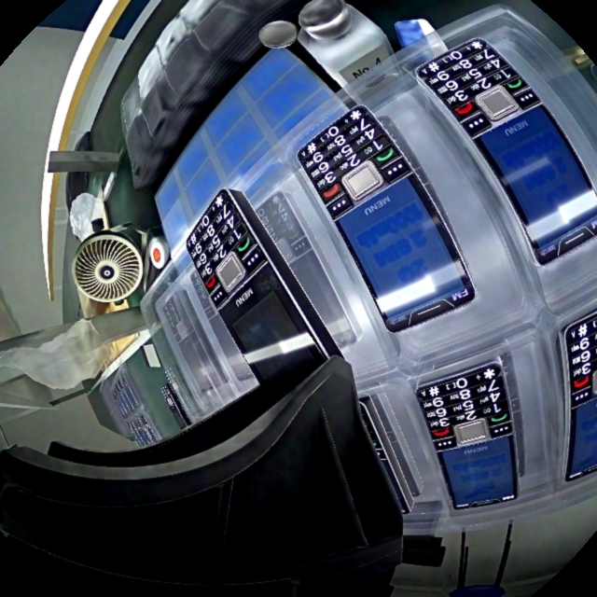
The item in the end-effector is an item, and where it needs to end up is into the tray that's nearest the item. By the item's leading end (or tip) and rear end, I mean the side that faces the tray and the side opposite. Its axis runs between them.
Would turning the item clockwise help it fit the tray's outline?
Yes.
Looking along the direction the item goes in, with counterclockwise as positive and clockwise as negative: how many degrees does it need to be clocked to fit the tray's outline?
-6°
